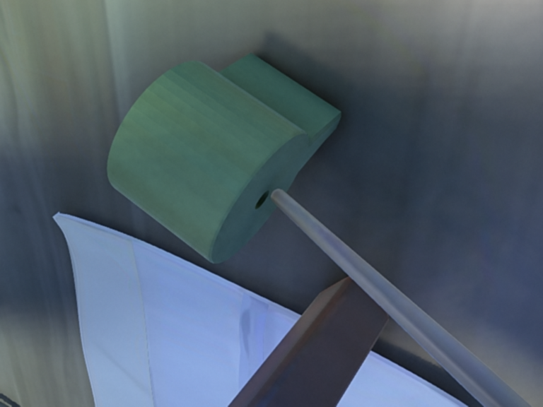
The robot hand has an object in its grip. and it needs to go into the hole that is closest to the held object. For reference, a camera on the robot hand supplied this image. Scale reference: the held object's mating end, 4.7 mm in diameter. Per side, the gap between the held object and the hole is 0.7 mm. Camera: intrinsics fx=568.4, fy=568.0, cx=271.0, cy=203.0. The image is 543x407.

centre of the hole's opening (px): [262, 199]
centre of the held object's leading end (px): [273, 192]
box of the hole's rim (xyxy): [255, 190, 269, 209]
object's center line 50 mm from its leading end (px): [421, 326]
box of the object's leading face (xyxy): [268, 186, 278, 197]
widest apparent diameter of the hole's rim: 23 px
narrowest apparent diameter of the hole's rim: 5 px
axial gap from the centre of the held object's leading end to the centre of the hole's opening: 2 mm
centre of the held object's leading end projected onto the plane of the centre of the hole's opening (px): [268, 188]
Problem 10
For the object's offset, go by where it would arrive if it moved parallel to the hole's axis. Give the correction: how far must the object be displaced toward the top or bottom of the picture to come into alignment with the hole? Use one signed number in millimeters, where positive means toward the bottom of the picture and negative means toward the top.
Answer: +3 mm
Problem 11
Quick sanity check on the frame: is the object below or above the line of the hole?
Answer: Above
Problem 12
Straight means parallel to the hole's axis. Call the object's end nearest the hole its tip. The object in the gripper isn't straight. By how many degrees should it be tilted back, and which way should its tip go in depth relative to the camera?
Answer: 8.3°, tip toward the camera
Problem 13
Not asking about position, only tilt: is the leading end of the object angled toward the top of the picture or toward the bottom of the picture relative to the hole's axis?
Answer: up
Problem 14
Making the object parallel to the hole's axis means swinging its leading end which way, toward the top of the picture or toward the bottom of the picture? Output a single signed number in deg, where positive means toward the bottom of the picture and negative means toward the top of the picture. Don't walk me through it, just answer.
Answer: 6.5
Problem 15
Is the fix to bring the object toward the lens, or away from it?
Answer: Away from the lens, 2 mm.
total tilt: 10.6 degrees
